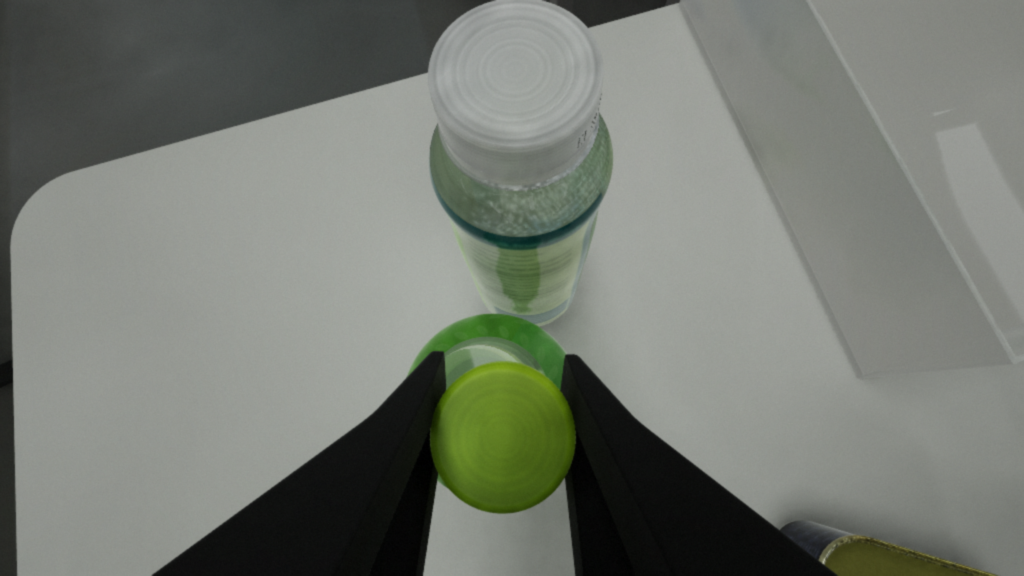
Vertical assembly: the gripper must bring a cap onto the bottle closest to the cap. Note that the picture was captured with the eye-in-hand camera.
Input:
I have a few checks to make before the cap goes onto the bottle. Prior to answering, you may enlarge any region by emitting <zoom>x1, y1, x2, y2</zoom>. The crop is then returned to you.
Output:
<zoom>340, 246, 670, 576</zoom>
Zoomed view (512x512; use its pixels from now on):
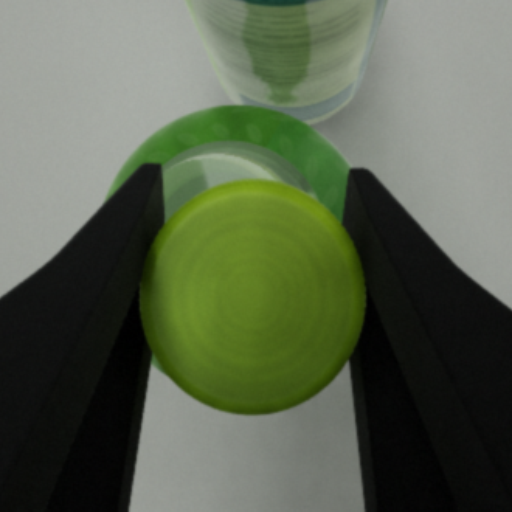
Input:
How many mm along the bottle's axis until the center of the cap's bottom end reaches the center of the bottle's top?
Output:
Can't tell exactly when looking along the axis: probably 1 to 14 mm. A side view would help.
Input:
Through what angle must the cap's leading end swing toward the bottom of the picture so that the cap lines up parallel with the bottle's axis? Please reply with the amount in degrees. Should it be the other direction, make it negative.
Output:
5
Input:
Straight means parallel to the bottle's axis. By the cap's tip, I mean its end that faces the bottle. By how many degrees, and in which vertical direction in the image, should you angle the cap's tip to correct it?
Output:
5° down
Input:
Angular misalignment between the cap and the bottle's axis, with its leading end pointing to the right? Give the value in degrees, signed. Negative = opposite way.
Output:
-4
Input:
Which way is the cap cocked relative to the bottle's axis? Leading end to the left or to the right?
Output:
left
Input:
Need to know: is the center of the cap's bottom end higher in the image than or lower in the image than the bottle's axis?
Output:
lower
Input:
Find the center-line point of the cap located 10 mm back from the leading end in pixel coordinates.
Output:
(252, 294)
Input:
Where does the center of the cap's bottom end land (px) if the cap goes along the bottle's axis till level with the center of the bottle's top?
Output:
(257, 282)
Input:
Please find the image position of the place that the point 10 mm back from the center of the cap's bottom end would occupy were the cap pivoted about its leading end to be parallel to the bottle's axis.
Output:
(248, 288)
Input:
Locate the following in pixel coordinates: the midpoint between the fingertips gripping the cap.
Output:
(254, 195)
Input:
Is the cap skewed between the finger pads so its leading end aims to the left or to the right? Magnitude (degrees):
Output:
right, 1 degree
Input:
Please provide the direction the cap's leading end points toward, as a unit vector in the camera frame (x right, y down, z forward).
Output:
[-0.01, 0.17, 0.99]
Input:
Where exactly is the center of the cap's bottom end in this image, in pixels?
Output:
(253, 285)
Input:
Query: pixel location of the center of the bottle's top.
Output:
(205, 237)
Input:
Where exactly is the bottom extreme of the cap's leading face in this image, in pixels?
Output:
(252, 396)
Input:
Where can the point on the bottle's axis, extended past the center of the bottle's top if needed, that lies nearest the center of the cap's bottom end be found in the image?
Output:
(195, 236)
